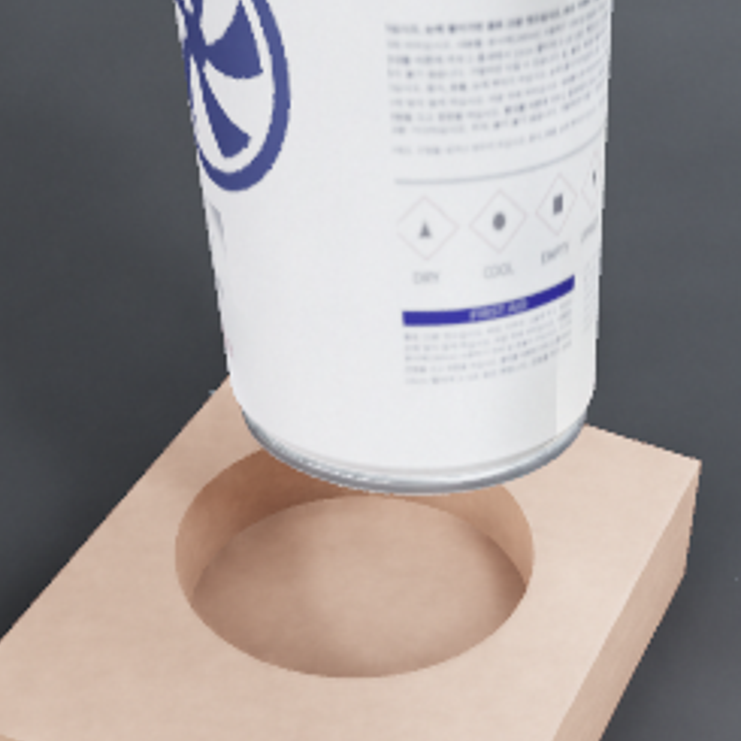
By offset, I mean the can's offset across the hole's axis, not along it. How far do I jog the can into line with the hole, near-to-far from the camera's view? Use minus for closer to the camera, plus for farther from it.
-3 mm
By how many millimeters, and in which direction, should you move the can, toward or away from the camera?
3 mm toward the camera
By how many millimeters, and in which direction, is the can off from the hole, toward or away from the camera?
3 mm away from the camera
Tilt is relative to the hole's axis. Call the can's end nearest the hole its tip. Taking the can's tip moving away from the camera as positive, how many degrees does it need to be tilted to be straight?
8.9°
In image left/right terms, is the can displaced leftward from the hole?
No
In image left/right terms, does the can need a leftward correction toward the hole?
Yes
